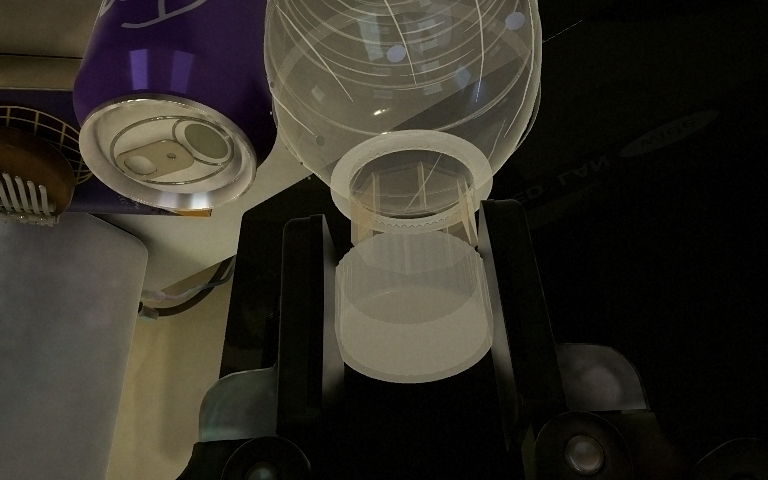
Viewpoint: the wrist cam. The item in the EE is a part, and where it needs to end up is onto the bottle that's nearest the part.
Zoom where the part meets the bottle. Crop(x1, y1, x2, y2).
crop(280, 210, 530, 460)
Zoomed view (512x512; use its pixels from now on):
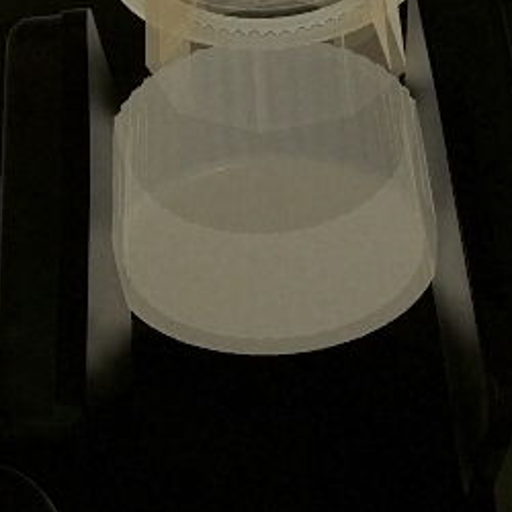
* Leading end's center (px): [266, 149]
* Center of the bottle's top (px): [278, 67]
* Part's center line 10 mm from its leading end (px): [272, 236]
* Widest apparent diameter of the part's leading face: 316 px
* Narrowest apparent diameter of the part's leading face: 208 px
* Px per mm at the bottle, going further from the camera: 5.9
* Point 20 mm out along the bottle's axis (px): [292, 270]
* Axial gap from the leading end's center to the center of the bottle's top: 5.6 mm
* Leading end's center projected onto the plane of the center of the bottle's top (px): [263, 97]
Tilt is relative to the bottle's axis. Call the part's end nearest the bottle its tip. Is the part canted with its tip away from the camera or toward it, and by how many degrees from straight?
Tip away from the camera, 12°
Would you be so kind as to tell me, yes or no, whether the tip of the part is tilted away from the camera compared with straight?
Yes
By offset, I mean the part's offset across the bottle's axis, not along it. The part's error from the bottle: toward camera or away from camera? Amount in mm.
Away from camera, 5.1 mm.
